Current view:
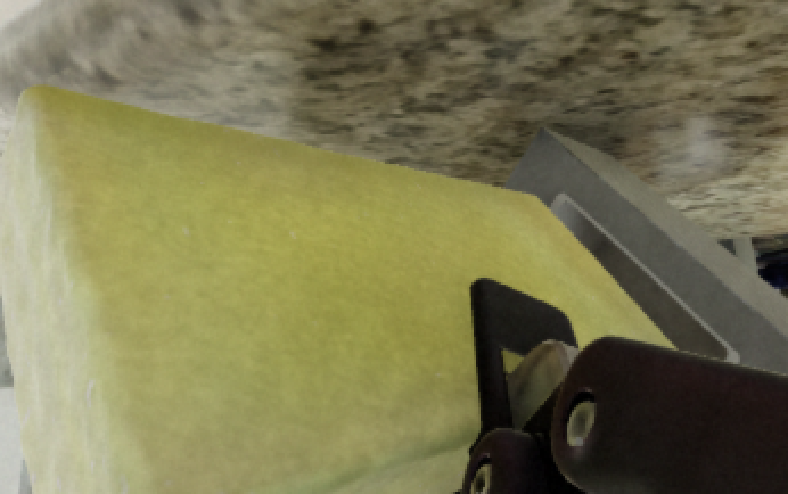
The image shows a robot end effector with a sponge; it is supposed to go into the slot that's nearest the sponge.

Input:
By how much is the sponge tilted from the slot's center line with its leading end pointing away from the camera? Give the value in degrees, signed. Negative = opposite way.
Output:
1

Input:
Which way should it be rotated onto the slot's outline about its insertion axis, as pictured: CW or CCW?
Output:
CCW

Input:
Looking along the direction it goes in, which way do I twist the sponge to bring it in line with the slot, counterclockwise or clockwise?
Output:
Twist it 4° counterclockwise.

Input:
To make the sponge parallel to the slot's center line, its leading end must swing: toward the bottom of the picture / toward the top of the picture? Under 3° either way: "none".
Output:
none

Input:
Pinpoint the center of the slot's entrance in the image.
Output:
(615, 299)

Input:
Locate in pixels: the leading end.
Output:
(585, 299)

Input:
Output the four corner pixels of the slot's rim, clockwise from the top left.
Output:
(566, 197), (733, 353), (673, 421), (524, 258)

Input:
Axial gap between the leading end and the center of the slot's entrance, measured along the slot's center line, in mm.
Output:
18.3 mm

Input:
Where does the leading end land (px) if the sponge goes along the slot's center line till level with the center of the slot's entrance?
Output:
(617, 299)
